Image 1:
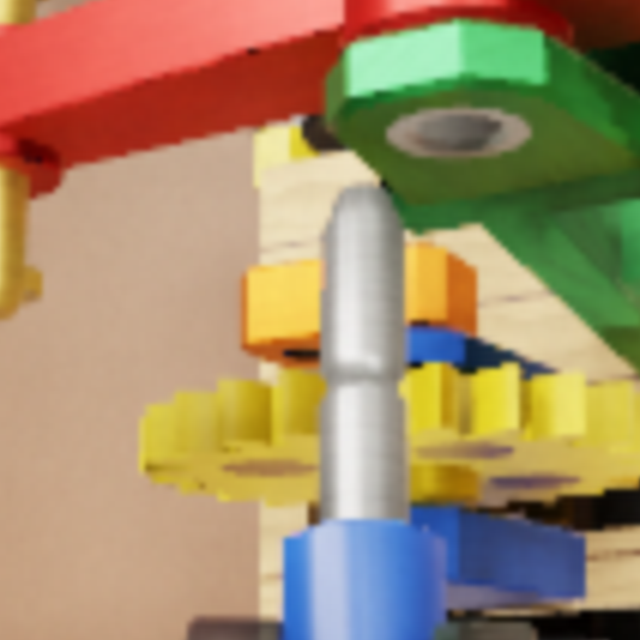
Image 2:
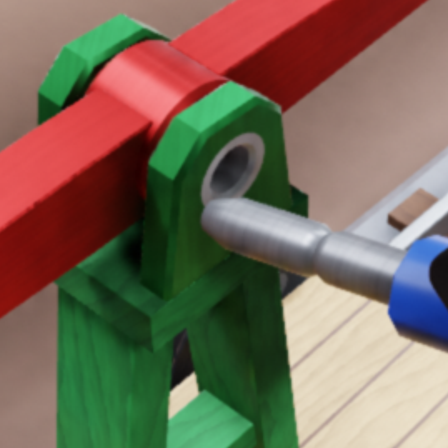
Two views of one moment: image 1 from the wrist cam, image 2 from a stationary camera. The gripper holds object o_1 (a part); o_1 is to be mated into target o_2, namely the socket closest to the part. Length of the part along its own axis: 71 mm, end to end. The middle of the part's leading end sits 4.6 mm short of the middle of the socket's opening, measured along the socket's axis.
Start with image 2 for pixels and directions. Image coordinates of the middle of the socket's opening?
[232, 171]
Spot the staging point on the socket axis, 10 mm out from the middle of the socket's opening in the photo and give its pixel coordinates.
[288, 207]
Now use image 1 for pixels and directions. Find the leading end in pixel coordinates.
[363, 196]
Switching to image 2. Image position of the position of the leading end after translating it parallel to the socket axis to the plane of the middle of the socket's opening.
[186, 198]
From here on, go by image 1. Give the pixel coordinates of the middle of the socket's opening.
[458, 132]
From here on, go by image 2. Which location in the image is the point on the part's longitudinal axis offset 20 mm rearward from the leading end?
[338, 258]
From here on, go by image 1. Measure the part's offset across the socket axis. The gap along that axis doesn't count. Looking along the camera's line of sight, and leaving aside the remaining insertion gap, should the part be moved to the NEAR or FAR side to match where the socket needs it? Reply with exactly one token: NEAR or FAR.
NEAR
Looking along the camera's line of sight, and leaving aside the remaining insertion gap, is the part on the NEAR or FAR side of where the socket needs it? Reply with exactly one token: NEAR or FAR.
FAR
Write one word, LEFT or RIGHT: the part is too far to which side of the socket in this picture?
LEFT
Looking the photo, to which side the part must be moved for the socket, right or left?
Right
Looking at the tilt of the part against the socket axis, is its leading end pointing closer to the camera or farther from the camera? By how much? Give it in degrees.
14 degrees farther
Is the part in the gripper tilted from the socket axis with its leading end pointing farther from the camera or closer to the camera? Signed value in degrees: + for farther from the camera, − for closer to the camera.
+14
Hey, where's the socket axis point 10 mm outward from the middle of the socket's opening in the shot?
[461, 246]
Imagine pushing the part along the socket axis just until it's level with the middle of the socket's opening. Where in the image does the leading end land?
[362, 146]
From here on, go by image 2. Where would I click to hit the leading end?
[212, 215]
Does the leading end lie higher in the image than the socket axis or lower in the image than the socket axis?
lower
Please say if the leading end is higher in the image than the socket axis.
no
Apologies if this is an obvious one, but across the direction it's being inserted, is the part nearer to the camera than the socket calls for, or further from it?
nearer
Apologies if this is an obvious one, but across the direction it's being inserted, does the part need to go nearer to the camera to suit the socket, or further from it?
further
